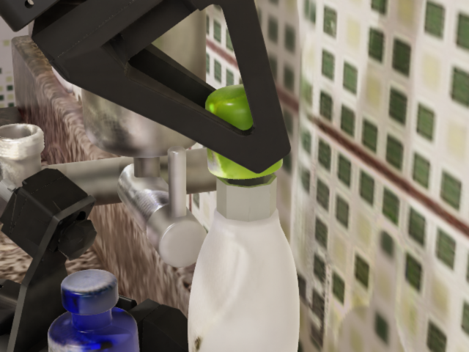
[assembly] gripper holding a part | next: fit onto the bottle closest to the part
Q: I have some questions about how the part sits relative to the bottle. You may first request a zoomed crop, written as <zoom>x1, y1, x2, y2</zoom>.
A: <zoom>130, 50, 300, 220</zoom>
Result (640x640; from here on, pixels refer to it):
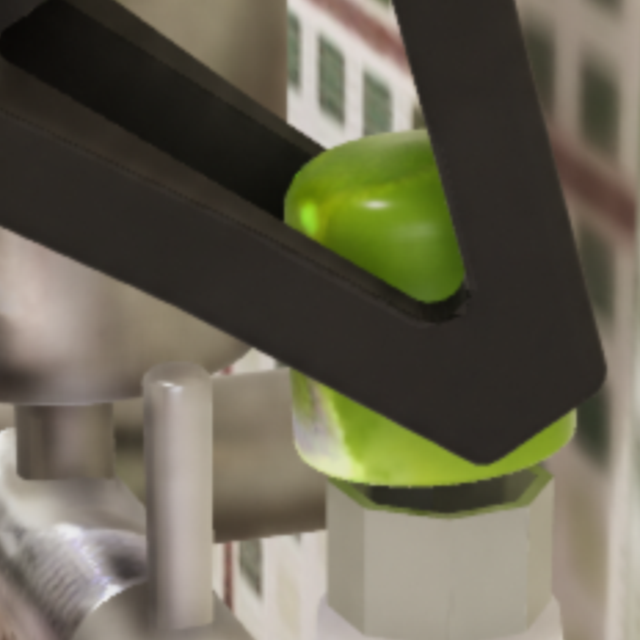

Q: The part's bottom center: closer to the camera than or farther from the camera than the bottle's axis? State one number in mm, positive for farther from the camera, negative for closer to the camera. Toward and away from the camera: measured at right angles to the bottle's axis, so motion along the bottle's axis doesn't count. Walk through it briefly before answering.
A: Bottom at [435, 439], bottle at [441, 477]
Gap along the axis ≈ 3.1 mm
Pushed straight on, it lands at [435, 470]
Its miss has a component of 6.2 px farther from the camera
Scale that way ≈ 3.92 px/mm
Offset = 6.2 / 3.92 = 1.6 mm
Answer: 1.6

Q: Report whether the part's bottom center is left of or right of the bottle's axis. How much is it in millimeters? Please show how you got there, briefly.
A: Bottom at [435, 439], bottle at [441, 477]
Gap along the axis ≈ 3.1 mm
Pushed straight on, it lands at [435, 470]
Its miss has a component of 5.8 px left
Scale that way ≈ 10.66 px/mm
Offset = 5.8 / 10.66 = 0.5 mm
Answer: Left, 0.5 mm

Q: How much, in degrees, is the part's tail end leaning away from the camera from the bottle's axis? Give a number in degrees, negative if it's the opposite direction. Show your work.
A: If it were straight, the part would be seen about 69° from end-on
It's seen about 70° from end-on
Its tail end leans 70 - 69 = 1° farther from the camera, so its bottom points closer to the camera
Answer: 1

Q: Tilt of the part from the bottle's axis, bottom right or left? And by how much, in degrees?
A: Right, 4°

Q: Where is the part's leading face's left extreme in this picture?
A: [295, 446]

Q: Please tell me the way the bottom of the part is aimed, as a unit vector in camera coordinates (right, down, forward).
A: [0.06, 0.93, 0.36]

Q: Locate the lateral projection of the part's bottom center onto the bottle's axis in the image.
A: [441, 445]

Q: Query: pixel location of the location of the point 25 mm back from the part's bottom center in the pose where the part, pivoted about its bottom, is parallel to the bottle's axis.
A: [438, 183]

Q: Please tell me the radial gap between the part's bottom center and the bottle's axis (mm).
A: 1.7 mm
